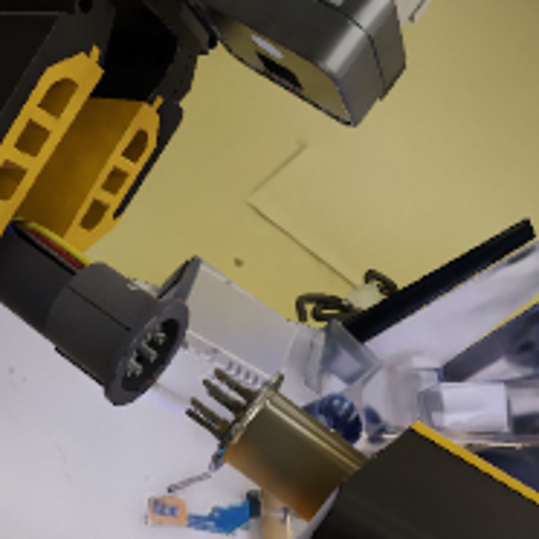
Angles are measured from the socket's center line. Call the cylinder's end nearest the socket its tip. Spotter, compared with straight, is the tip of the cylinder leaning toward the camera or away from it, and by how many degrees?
Toward the camera, 5.3°
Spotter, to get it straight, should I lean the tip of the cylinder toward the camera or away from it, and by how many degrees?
Away from the camera, 5.3°
